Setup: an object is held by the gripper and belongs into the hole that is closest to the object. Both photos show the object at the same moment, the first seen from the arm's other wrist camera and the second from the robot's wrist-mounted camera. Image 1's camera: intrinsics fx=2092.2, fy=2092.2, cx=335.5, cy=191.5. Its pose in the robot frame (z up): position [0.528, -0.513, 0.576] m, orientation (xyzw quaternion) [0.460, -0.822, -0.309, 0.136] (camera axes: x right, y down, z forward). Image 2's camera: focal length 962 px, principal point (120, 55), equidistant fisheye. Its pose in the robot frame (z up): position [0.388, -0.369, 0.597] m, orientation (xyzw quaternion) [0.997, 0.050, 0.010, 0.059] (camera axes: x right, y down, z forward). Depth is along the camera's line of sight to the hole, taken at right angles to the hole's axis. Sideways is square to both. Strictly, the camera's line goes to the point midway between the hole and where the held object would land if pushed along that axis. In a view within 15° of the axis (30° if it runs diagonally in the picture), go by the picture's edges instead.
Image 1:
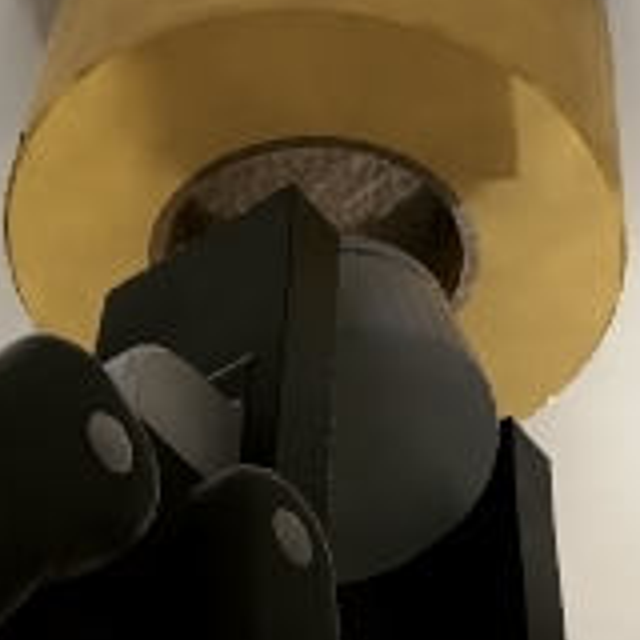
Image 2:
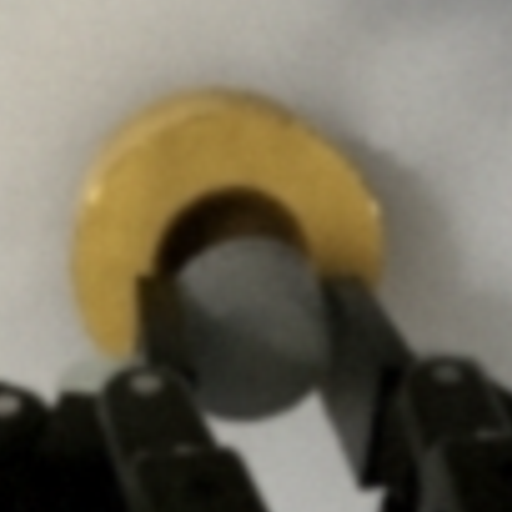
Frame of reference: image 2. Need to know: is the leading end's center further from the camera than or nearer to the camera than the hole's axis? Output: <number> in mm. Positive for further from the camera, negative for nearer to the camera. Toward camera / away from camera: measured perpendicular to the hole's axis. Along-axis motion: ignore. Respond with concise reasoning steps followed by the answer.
Image 2: leading end at (243, 302), hole at (230, 268)
Image 1: leading end at (306, 366), hole at (312, 261)
Let g be the gap along the axis, d the offset away from image 2's camera, and s the offset to the right in image 2
s ≈ 0.1 mm
In image 2 it looks 6.6 mm out along the axis: 0.36 g + 0.93 d = 6.6
In image 1 it looks 9.8 mm out along the axis: 0.66 g - 0.68 d - 0.33 s = 9.8
Solving: g = 15.9 mm, d = 1.0 mm
Final answer: 1.0
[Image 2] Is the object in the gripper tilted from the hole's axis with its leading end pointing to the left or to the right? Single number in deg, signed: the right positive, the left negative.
7
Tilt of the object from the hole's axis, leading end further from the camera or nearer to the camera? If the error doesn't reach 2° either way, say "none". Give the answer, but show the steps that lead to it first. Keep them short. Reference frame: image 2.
Leading end at (243, 302)
10 mm back along its center line: (250, 340)
If it were straight, that would be at (251, 323)
The difference has a component of 16.0 px further from the camera
At about 5.22 px/mm, that's 16.0 / 5.22 = 3.1 mm
Its tail end leans asin(3.1 / 10) = 18° that way, so its leading end points nearer to the camera
Final answer: Nearer
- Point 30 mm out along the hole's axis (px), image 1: (289, 484)
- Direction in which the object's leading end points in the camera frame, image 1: [-0.20, -0.45, 0.87]
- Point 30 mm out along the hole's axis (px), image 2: (253, 328)
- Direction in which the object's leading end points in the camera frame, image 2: [-0.01, -0.44, 0.90]
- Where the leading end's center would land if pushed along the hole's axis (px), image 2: (232, 273)
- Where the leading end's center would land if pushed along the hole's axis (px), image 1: (317, 255)
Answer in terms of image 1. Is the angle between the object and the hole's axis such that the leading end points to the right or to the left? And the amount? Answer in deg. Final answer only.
14° left
